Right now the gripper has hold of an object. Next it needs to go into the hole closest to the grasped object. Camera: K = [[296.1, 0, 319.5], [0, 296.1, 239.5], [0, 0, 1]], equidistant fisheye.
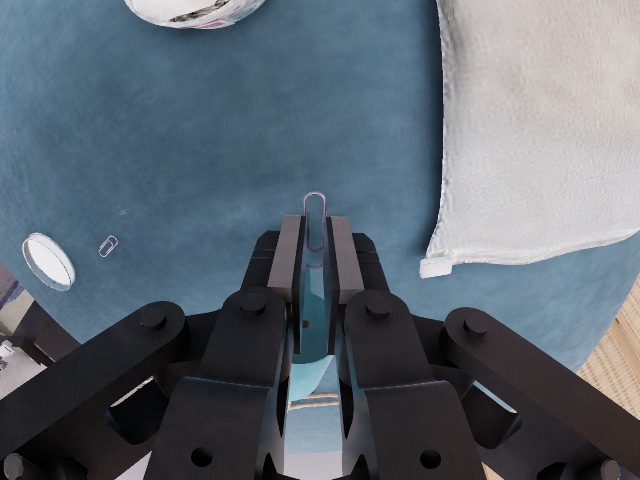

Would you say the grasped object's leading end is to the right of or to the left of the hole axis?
right
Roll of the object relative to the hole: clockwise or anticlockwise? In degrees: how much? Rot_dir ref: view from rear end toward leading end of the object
4° anticlockwise
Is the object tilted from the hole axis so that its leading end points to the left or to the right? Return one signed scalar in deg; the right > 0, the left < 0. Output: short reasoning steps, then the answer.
Leading end at [314, 269]
20 mm back along its center line: [315, 217]
If it were straight, that would be at [327, 222]
The difference has a component of 13.0 px to the left
At about 3.23 px/mm, that's 13.0 / 3.23 = 4.0 mm
Its rear end leans asin(4.0 / 20) = 12° that way, so its leading end points to the right
Final answer: +12
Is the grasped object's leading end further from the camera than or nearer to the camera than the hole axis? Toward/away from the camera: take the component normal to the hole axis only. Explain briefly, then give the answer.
Leading end at [314, 269], hole at [295, 322]
Gap along the axis ≈ 25.0 mm
Pushed straight in, it lands at [302, 313]
Its miss has a component of 11.2 px further from the camera
Scale that way ≈ 1.95 px/mm
Offset = 11.2 / 1.95 = 5.7 mm
Final answer: further
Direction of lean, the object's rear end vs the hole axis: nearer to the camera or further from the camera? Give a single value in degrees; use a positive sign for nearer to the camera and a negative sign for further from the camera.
-5
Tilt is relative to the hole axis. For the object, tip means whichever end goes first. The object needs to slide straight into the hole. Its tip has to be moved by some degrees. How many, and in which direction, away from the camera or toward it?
5 degrees, away from the camera.
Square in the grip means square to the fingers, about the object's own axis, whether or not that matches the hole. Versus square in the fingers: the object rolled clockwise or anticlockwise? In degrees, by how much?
5° anticlockwise
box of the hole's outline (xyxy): [281, 317, 309, 328]
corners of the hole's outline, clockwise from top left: [281, 317], [309, 320], [309, 328], [281, 324]
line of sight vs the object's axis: 54°
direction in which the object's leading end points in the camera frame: [-0.03, 0.86, 0.50]
